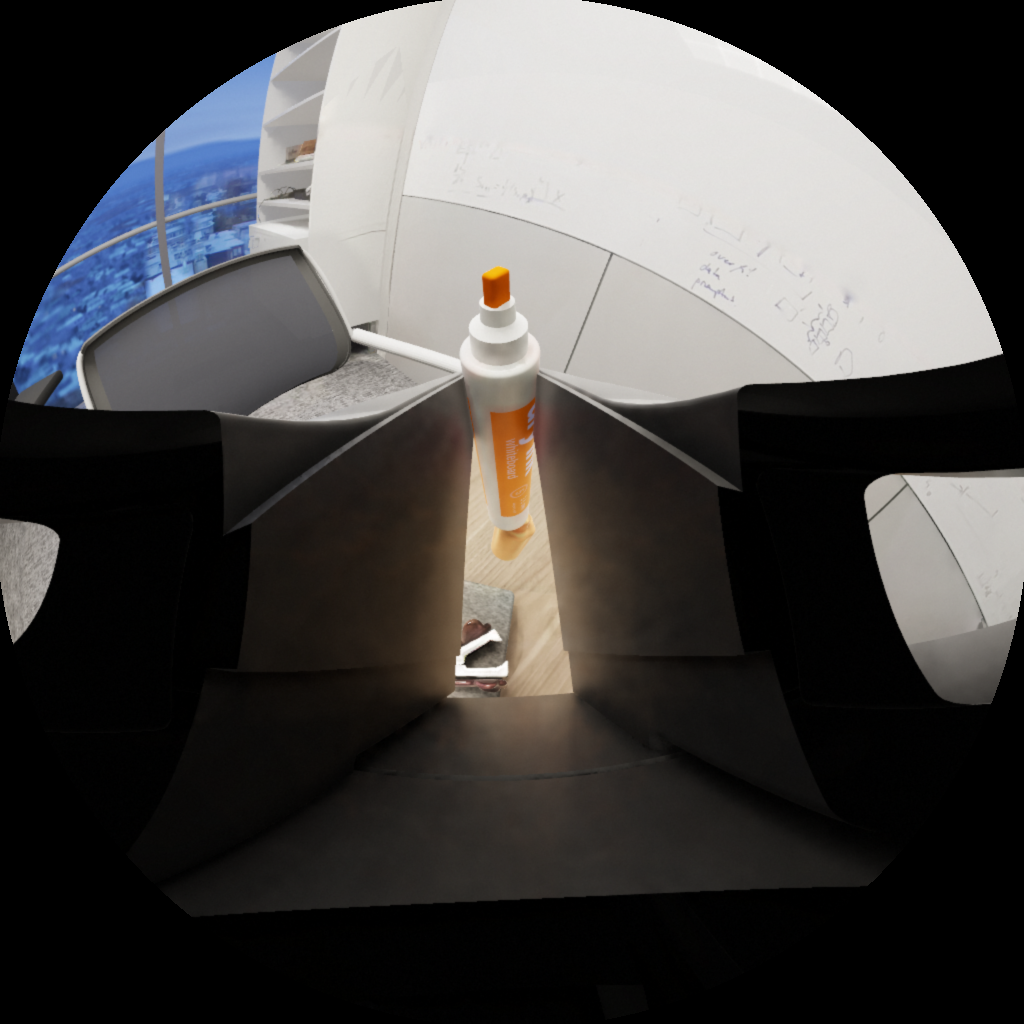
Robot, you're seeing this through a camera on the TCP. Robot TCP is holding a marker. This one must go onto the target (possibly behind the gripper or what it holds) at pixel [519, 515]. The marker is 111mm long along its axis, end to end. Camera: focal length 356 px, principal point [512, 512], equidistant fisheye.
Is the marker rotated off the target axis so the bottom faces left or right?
Right
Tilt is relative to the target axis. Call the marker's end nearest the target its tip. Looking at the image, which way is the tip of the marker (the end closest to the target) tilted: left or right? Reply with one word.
right
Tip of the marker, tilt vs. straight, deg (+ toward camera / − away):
-20°
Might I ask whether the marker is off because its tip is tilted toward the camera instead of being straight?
No
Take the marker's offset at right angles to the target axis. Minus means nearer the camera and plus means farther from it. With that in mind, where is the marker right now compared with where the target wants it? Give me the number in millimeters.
-6 mm
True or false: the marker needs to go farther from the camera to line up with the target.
True
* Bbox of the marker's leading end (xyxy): [488, 493, 528, 530]
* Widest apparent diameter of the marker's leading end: 40 px
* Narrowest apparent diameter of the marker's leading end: 37 px
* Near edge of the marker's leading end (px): [502, 530]
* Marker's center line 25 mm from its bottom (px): [507, 486]
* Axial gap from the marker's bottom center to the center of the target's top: 6 mm
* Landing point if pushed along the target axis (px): [505, 520]
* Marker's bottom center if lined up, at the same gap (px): [523, 507]
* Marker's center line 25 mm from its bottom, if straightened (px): [523, 473]
